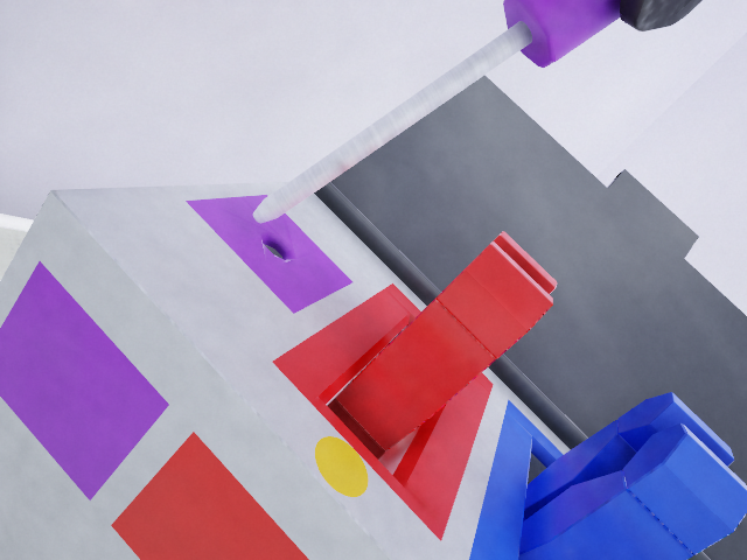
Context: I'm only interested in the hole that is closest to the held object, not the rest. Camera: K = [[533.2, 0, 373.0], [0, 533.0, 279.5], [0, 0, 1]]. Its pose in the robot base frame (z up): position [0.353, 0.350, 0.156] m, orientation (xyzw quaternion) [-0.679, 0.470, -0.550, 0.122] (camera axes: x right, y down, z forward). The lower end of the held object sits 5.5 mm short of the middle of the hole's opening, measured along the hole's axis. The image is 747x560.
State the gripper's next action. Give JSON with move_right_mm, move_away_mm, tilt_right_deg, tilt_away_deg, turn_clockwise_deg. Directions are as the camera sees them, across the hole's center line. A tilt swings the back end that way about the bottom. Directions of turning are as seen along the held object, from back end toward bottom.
{"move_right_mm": 7.7, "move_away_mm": 7.8, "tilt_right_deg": -17, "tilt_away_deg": -14, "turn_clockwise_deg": 0}
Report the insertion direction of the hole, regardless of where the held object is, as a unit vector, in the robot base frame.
[0.00, 0.00, -1.00]
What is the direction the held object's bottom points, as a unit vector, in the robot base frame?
[-0.18, 0.32, -0.93]
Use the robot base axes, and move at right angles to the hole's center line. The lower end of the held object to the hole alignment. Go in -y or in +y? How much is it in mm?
-y, 8.9 mm
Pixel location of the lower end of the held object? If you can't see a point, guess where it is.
[255, 219]
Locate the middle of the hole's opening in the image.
[278, 245]
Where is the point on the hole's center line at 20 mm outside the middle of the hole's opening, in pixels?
[328, 183]
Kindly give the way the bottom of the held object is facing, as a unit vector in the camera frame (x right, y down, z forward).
[-0.83, 0.56, 0.07]
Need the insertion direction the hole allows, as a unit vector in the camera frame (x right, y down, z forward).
[-0.63, 0.68, 0.36]
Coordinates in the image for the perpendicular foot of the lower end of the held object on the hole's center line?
[291, 229]
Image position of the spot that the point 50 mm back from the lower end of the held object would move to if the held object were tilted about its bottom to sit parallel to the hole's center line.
[404, 24]
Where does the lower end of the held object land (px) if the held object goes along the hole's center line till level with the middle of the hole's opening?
[242, 236]
